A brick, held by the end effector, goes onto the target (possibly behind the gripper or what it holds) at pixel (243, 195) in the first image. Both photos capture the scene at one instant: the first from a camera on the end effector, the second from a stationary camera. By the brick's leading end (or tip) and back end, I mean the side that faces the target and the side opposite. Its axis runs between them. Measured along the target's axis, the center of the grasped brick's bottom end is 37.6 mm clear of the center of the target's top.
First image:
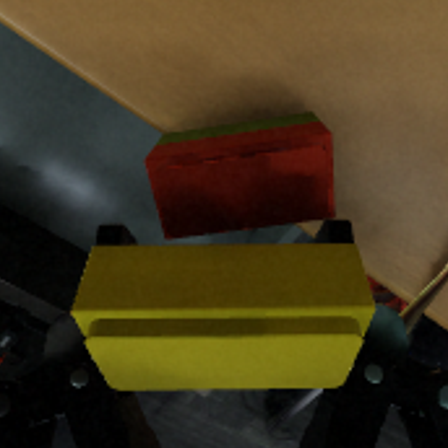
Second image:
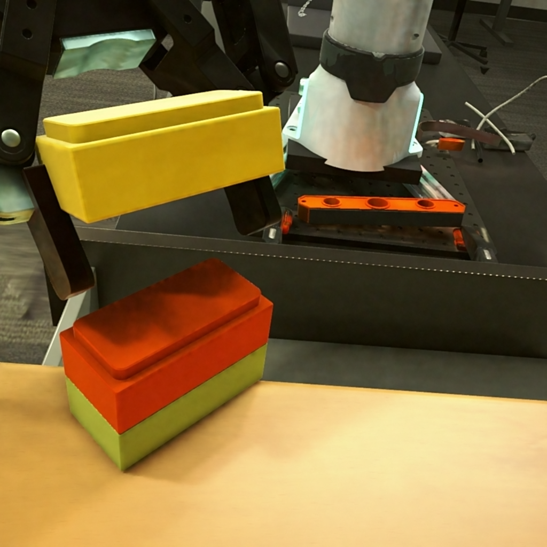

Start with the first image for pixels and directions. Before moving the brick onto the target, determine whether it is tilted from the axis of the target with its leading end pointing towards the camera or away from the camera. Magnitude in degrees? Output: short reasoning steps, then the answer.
If it were straight, the brick would be seen about 34° from end-on
It's seen about 53° from end-on
Its back end leans 53 - 34 = 19° away from the camera, so its leading end points towards the camera
So: towards, 19 degrees

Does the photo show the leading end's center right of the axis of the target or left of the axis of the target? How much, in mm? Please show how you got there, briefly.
Leading end at x=226, y=282, target at x=243, y=195
Gap along the axis ≈ 37.6 mm
Pushed straight on, it lands at x=229, y=223
Its miss has a component of 12.8 px left
Scale that way ≈ 2.88 px/mm
Offset = 12.8 / 2.88 = 4.4 mm
So: left, 4.4 mm

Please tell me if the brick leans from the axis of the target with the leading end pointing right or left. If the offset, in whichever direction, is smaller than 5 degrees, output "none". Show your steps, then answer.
Leading end at x=226, y=282
20 mm back along its center line: x=225, y=350
If it were straight, that would be at x=224, y=332
The difference has a component of 1.4 px right
At about 4.35 px/mm, that's 1.4 / 4.35 = 0.3 mm
Its back end leans asin(0.3 / 20) = 1° that way, so its leading end points left
So: none

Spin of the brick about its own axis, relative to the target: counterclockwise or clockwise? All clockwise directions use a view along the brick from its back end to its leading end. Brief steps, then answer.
Across its leading end, its midline runs from x=108, y=283 to x=344, y=281
Matched to the target, that would run from x=113, y=293 to x=346, y=271
So it's rolled about 8° clockwise
So: clockwise

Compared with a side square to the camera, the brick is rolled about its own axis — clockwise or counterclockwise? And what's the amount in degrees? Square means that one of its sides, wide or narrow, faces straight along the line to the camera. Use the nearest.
counterclockwise, 2 degrees

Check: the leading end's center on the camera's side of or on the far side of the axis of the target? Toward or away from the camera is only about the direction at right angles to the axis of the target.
far side

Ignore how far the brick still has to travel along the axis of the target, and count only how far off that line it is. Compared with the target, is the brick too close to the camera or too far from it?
Too far
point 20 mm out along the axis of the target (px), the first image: x=243, y=219
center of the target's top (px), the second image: x=172, y=306
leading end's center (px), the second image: x=170, y=186
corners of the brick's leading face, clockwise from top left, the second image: x=47, y=203, x=229, y=159, x=285, y=170, x=87, y=224
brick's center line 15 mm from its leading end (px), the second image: x=161, y=136
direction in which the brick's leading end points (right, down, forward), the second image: [0.09, 0.92, 0.39]
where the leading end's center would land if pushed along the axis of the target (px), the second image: x=169, y=283
